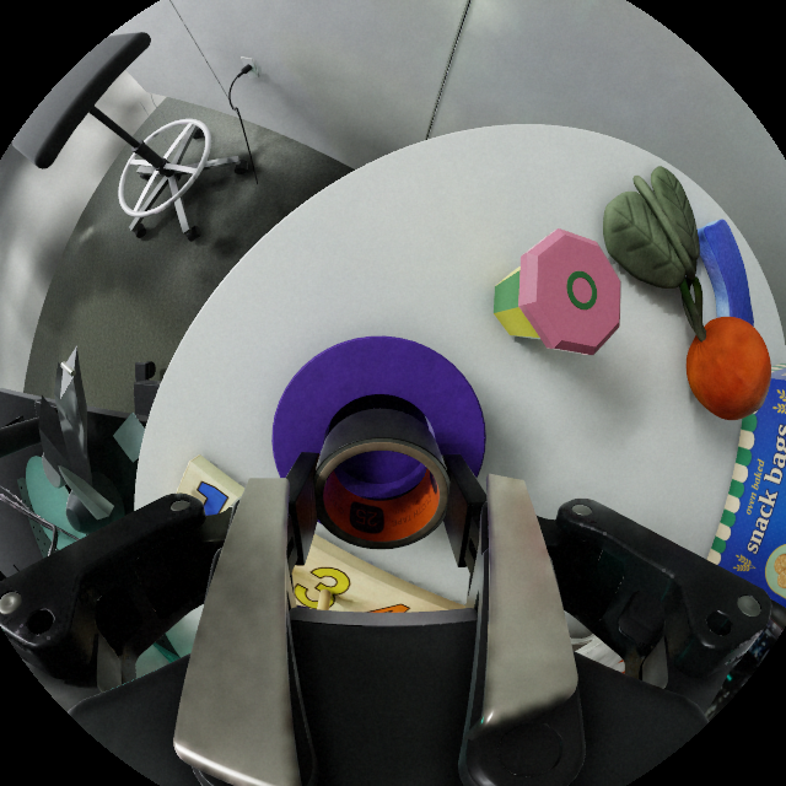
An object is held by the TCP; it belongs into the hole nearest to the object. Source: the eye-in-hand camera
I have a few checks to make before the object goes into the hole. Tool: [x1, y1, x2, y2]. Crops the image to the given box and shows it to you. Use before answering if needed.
[300, 350, 500, 550]
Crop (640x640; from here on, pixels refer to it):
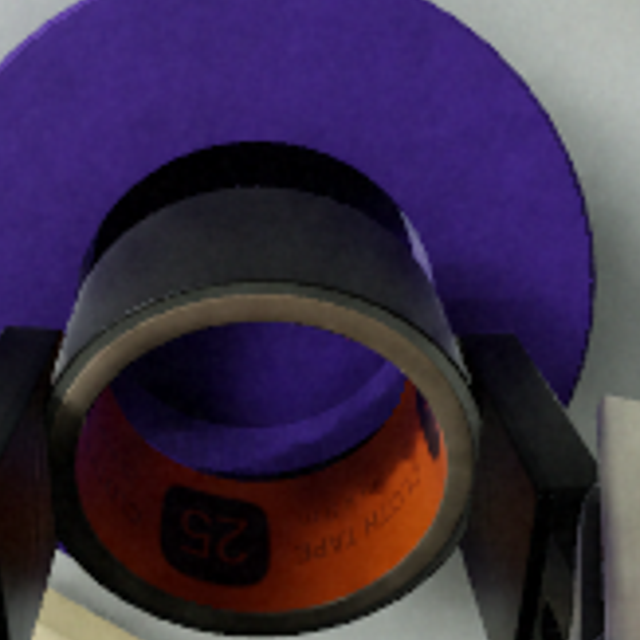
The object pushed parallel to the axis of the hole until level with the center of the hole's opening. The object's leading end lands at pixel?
[255, 333]
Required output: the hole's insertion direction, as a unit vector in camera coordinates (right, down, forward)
[-0.06, -0.14, 0.99]
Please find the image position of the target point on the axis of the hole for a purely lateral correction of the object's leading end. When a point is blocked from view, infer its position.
[257, 341]
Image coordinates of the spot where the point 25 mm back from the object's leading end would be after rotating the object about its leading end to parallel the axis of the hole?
[263, 448]
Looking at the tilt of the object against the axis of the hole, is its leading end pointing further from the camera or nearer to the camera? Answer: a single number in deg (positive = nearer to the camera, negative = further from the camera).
8
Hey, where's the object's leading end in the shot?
[257, 359]
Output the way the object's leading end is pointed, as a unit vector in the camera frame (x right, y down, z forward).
[-0.04, -0.29, 0.96]
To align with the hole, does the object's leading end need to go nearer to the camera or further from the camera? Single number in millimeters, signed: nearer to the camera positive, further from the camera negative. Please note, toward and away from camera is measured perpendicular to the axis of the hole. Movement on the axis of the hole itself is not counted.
2.4
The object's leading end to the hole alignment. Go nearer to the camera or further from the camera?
Nearer
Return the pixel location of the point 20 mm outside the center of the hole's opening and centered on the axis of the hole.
[258, 372]
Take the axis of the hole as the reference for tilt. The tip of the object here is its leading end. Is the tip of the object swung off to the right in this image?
Yes.
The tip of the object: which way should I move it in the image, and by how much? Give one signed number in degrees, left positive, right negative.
2°
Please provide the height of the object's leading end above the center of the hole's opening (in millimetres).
9.9 mm
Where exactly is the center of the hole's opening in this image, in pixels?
[255, 316]
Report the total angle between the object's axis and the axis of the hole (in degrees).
9°
